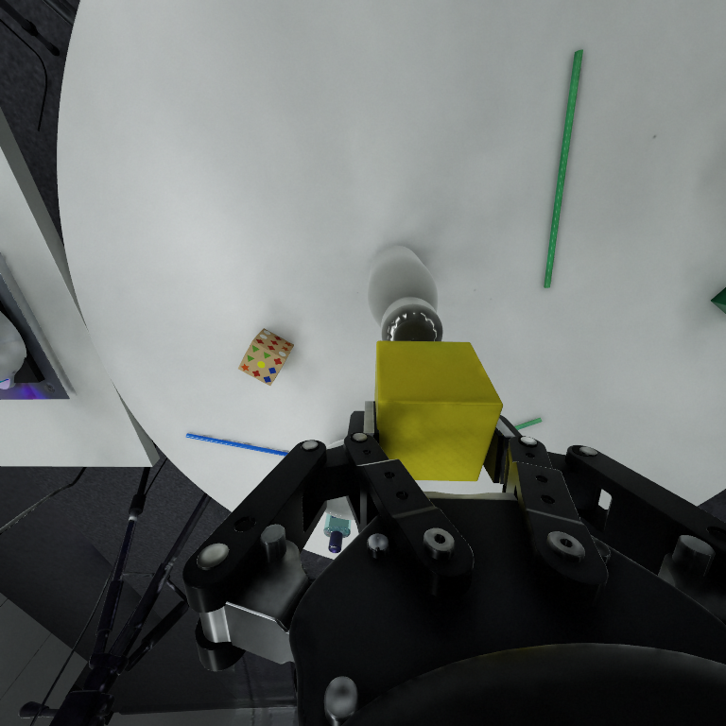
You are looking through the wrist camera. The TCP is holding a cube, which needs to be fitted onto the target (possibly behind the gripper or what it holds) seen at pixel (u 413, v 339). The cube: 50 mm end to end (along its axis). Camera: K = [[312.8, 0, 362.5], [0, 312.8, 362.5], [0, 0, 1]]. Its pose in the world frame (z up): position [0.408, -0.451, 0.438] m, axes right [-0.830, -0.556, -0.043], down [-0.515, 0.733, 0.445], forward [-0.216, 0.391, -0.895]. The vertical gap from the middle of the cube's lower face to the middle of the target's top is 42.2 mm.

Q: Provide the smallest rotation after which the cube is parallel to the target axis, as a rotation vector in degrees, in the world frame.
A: [5, 5, 0]
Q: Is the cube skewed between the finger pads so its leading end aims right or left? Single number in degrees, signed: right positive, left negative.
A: 0
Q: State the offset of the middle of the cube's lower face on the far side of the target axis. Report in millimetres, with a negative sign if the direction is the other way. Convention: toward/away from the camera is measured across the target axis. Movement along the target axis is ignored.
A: 6
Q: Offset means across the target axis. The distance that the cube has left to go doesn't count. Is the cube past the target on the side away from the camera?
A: Yes
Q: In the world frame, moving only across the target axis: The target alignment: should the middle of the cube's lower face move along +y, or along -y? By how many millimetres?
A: -y, 6 mm
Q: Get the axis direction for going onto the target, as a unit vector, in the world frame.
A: [0.00, 0.00, -1.00]
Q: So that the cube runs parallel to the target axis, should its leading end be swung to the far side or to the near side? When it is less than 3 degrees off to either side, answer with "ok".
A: far side
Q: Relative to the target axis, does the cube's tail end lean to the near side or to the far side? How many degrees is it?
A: far side, 7 degrees
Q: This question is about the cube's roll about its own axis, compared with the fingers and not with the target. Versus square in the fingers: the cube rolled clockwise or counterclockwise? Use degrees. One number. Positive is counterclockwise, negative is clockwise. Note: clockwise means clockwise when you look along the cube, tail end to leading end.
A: -1
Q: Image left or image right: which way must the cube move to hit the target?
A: Image right
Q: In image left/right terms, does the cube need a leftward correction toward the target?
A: No
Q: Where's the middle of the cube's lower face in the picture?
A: [418, 378]
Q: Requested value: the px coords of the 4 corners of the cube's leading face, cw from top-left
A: [376, 339], [470, 340], [455, 411], [374, 409]
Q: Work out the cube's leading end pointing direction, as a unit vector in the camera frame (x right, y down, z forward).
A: [0.02, -0.55, 0.83]
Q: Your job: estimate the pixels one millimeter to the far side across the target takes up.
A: 1.4
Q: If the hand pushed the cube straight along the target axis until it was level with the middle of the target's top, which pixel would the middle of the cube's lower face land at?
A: [411, 348]
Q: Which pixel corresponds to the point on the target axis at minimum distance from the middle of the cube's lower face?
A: [420, 367]
